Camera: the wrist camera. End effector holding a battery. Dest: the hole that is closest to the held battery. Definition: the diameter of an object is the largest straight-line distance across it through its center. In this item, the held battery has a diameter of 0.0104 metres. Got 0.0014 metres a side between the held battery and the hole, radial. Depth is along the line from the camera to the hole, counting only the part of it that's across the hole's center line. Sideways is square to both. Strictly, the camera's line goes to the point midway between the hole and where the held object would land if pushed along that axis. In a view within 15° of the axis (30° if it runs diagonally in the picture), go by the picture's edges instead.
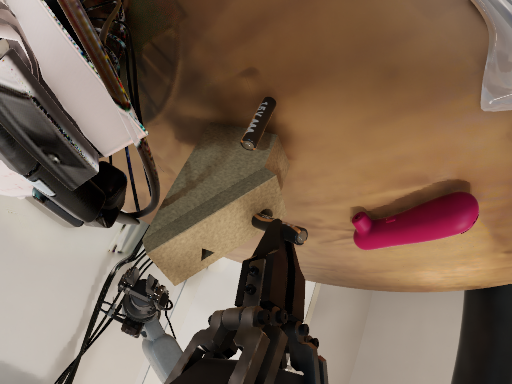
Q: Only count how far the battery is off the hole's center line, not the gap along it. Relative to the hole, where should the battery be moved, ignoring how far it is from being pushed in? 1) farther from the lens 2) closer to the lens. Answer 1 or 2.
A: 1

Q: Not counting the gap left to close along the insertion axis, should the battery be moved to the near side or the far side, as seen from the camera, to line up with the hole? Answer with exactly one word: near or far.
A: far

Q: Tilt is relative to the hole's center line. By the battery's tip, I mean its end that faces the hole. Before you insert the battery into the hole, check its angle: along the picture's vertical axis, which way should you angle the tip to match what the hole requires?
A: Up

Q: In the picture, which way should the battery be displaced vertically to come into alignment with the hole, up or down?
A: Up

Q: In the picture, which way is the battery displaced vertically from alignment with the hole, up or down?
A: Down
